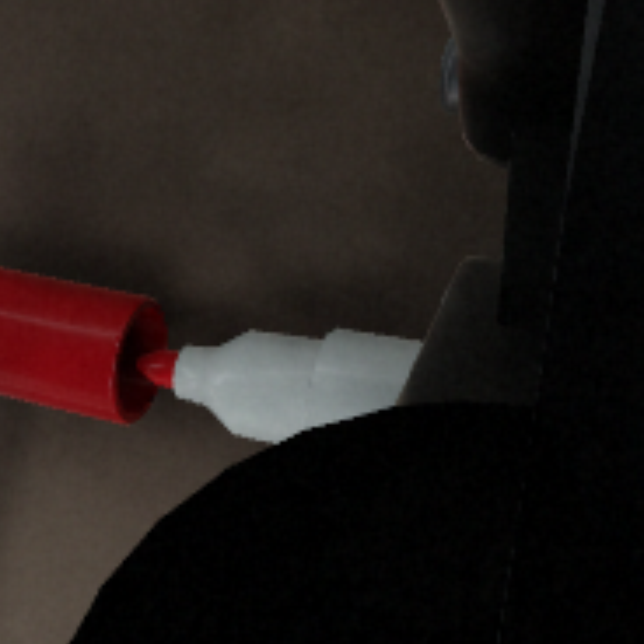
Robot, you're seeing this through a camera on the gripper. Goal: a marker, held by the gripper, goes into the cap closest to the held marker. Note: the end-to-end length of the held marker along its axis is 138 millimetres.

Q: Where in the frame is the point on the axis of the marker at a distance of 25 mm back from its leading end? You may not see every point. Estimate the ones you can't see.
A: (331, 397)
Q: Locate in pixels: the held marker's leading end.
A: (139, 363)
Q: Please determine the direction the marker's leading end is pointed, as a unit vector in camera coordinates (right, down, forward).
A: [-0.98, -0.13, 0.14]
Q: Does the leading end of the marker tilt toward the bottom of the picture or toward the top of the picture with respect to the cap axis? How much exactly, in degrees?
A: Down, 1 deg
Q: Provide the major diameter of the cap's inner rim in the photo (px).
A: 108 px
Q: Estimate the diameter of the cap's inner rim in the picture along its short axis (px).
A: 42 px
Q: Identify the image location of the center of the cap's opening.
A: (141, 361)
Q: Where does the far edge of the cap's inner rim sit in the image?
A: (161, 365)
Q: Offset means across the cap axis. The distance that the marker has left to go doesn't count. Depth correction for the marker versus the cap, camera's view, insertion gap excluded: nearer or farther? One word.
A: farther
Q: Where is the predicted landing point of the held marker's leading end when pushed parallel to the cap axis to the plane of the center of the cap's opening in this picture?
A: (129, 361)
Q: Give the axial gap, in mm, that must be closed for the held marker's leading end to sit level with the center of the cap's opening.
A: 1.3 mm
